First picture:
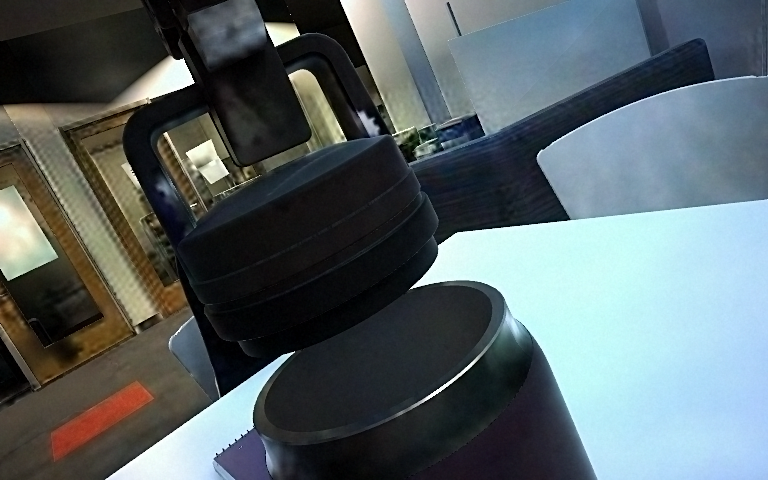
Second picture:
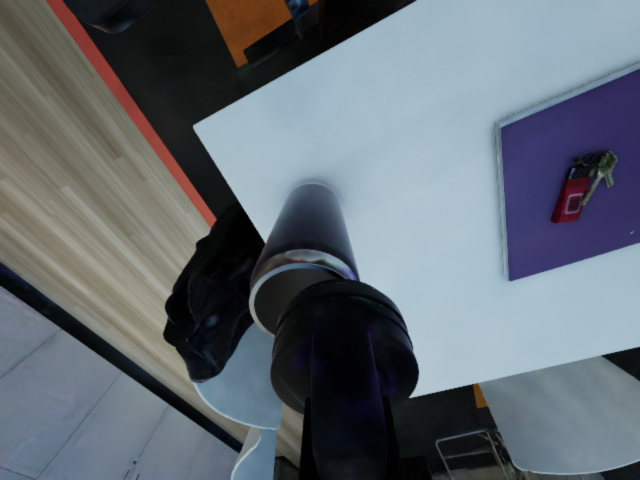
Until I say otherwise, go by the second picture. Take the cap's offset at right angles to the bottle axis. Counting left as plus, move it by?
23.4 mm
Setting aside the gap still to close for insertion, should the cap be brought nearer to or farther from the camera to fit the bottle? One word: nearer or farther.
farther
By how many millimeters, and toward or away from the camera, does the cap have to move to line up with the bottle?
1.4 mm away from the camera.
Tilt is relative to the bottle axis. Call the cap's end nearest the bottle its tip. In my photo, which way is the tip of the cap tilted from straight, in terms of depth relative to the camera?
Away from the camera
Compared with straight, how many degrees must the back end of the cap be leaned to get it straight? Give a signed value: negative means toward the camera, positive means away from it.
+2°
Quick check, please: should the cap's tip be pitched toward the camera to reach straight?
Yes
